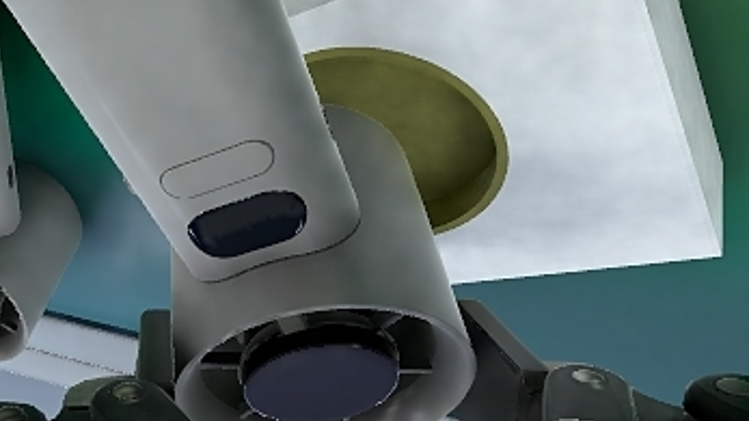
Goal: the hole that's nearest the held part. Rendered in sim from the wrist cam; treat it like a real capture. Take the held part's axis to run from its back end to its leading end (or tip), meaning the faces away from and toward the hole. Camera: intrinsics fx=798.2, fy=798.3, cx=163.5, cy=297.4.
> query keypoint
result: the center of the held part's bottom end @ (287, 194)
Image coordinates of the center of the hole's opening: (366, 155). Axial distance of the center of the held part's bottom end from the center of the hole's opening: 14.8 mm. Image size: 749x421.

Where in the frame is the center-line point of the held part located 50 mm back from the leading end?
(319, 377)

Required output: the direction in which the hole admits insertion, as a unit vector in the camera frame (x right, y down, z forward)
[0.34, -0.80, 0.49]

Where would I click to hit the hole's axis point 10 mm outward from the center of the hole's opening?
(356, 186)

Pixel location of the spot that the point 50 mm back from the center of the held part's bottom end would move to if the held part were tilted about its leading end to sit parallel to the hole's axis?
(221, 376)

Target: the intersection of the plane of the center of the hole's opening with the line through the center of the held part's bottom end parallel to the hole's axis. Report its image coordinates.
(303, 149)

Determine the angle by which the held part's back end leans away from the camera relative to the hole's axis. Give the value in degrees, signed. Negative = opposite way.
-7

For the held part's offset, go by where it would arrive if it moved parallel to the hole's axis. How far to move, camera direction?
4 mm toward the camera.

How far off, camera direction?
4 mm too far from the camera.

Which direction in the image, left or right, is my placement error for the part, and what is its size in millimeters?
Left, 14 mm

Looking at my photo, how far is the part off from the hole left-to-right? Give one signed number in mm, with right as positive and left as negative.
-14 mm

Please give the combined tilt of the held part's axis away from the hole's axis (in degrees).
23 degrees
